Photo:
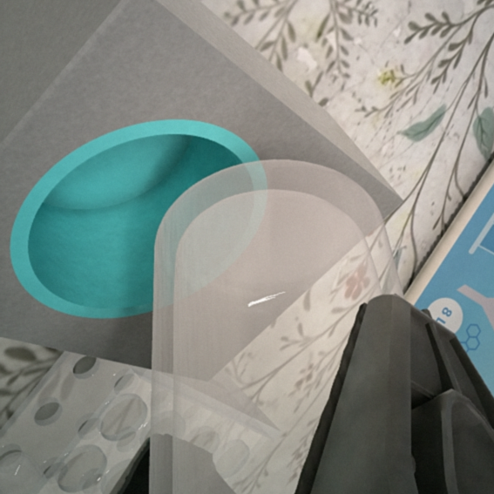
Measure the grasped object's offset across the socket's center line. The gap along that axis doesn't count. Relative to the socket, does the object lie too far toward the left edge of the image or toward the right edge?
It lies too far toward the right edge.
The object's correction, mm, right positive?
-20 mm
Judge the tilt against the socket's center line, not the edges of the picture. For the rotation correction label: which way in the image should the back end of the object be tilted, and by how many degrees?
Right, 20°
